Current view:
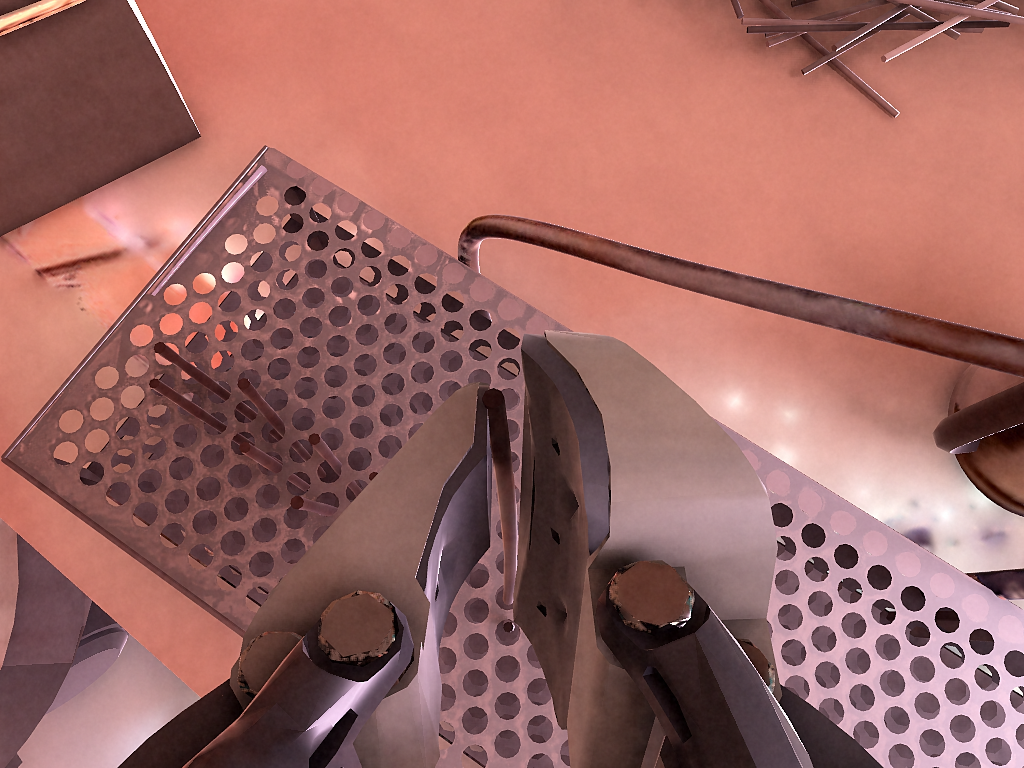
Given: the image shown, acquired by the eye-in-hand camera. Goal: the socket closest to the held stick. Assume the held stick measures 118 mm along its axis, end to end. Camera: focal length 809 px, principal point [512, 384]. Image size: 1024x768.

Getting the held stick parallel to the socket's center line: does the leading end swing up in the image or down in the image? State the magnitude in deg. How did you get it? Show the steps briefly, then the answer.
Leading end at [508, 599]
50 mm back along its center line: [504, 543]
If it were straight, that would be at [509, 595]
The difference has a component of 52.0 px up in the image
At about 4.89 px/mm, that's 52.0 / 4.89 = 10.6 mm
Its back end leans asin(10.6 / 50) = 12° that way, so its leading end points down in the image
Answer: up, 12°

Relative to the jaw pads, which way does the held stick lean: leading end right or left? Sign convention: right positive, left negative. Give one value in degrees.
0

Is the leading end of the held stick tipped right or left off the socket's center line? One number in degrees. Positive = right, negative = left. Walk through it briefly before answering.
Leading end at [508, 599]
50 mm back along its center line: [504, 543]
If it were straight, that would be at [509, 595]
The difference has a component of 5.3 px left
At about 4.77 px/mm, that's 5.3 / 4.77 = 1.1 mm
Its back end leans asin(1.1 / 50) = 1° that way, so its leading end points right
Answer: +1

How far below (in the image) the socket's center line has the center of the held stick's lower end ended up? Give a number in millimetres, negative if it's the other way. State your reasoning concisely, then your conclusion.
Leading end at [508, 599], socket at [507, 597]
Gap along the axis ≈ 43.6 mm
Pushed straight in, it lands at [507, 602]
Its miss has a component of 5.1 px down in the image
Scale that way ≈ 3.25 px/mm
Offset = 5.1 / 3.25 = 1.6 mm
Answer: +1.6

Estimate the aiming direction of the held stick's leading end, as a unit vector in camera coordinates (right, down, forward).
[0.01, 0.47, 0.88]
